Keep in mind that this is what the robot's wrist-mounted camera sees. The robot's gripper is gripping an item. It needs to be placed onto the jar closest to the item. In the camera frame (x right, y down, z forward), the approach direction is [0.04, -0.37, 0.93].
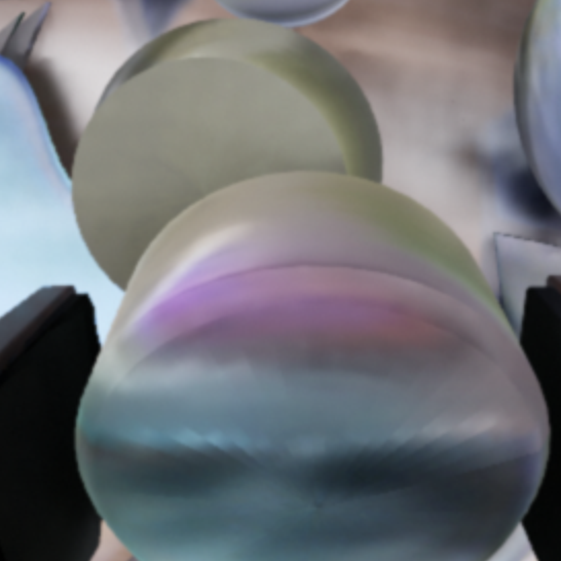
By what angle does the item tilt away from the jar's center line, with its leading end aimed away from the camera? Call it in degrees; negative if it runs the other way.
-9.5
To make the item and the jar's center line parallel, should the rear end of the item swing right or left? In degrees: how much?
Left, 2.5°
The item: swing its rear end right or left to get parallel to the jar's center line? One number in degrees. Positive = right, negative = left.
-2.5
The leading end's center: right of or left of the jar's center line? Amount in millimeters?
Right, 17.8 mm
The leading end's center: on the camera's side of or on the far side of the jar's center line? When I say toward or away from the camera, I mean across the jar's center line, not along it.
Far side
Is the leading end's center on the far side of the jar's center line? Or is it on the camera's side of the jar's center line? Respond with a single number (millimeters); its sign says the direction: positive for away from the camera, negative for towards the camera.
14.7
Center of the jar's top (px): (206, 195)
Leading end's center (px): (309, 363)
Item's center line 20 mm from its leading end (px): (313, 486)
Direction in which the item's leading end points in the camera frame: [0.03, -0.53, 0.85]
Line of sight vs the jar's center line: 13.2°
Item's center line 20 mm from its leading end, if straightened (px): (313, 459)
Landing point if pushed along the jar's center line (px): (308, 322)
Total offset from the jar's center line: 23.0 mm
